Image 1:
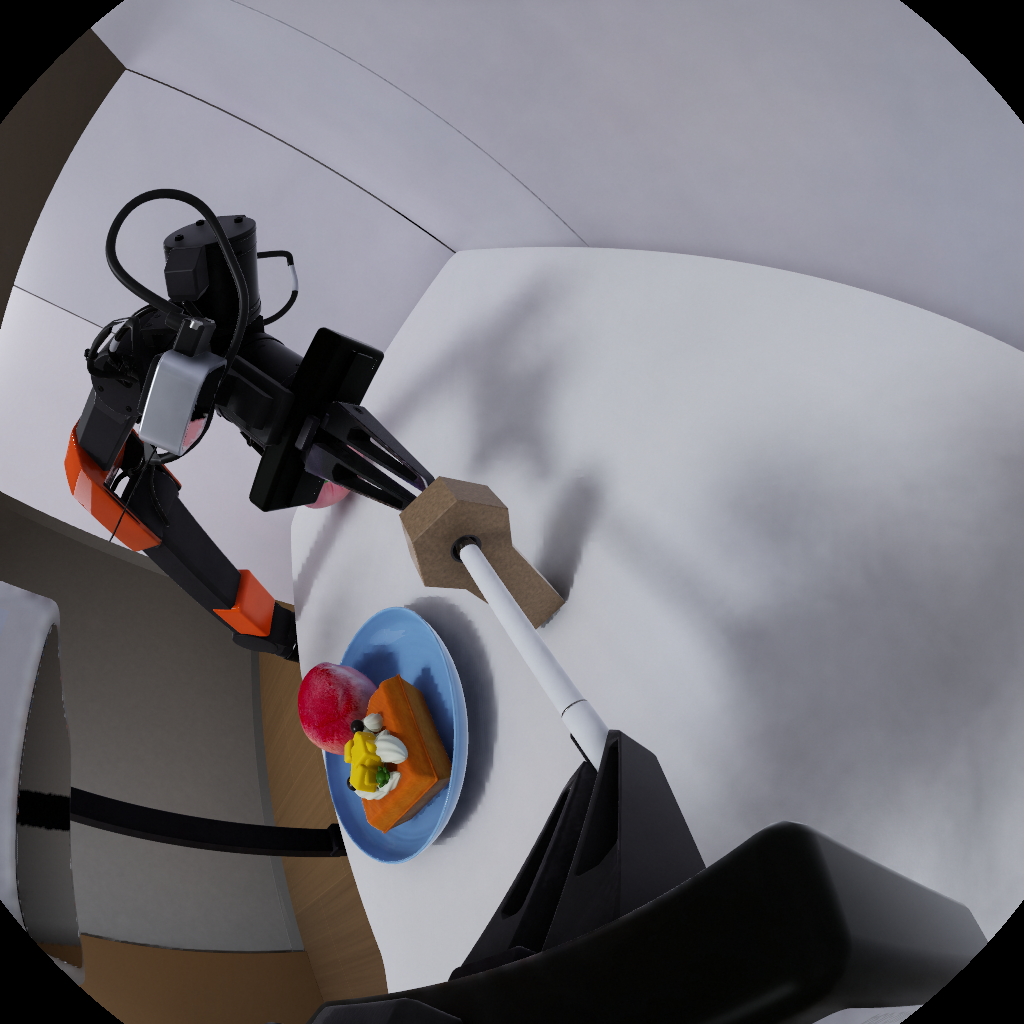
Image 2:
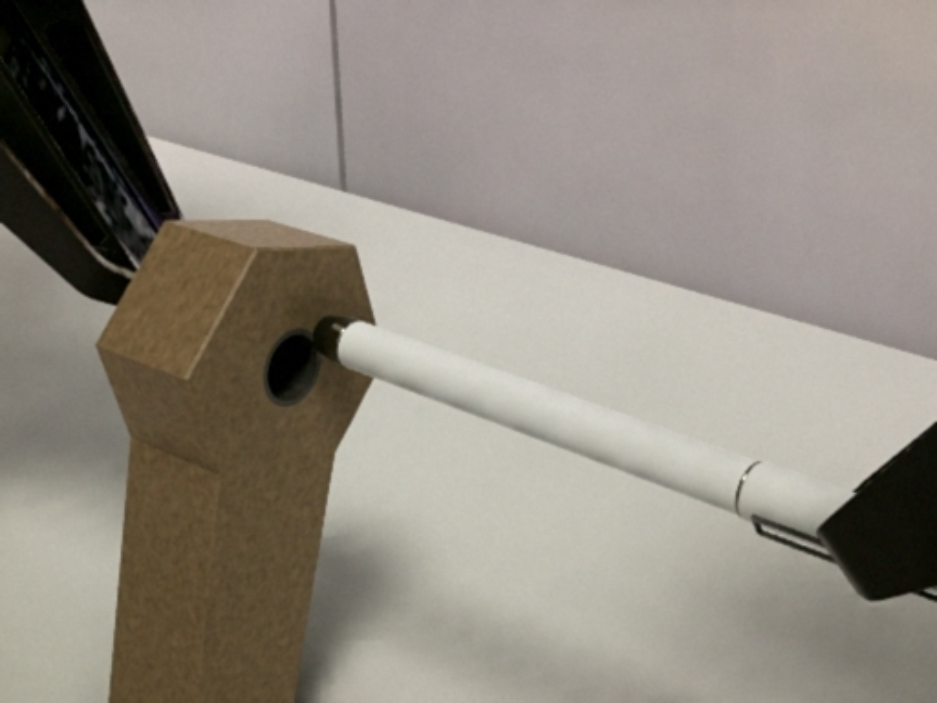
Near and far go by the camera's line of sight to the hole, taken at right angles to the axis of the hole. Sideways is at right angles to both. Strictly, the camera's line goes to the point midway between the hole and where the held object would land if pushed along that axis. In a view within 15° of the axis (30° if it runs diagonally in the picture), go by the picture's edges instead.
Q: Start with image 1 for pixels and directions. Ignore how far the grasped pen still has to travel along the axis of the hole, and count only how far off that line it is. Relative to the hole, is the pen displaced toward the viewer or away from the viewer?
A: Toward the viewer
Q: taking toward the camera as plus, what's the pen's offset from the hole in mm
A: +7.8 mm
